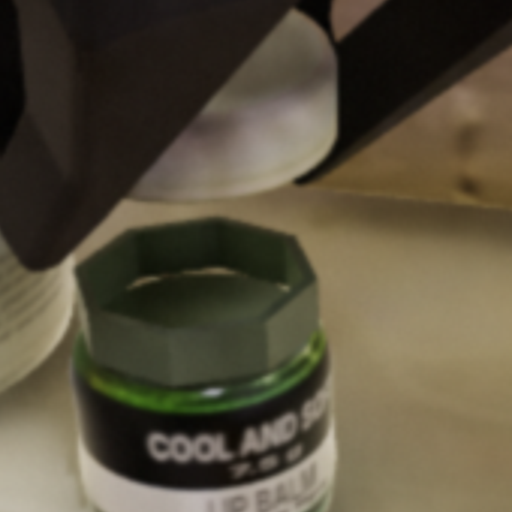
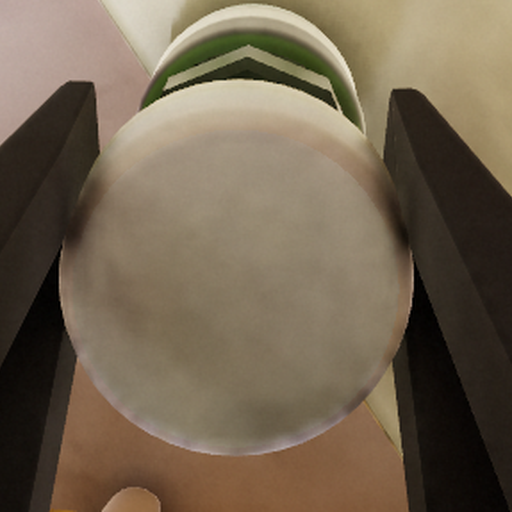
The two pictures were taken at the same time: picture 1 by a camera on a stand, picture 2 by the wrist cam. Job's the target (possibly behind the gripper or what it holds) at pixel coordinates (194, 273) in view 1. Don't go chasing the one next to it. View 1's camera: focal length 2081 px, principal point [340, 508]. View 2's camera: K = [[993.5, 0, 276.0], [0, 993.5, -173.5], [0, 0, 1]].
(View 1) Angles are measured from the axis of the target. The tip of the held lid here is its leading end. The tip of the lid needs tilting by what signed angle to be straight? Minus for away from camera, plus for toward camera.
+3°

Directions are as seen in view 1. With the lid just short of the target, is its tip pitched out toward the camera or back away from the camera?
Back away from the camera

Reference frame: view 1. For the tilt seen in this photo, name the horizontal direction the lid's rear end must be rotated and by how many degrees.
Left, 2°

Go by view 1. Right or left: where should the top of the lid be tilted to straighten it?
left
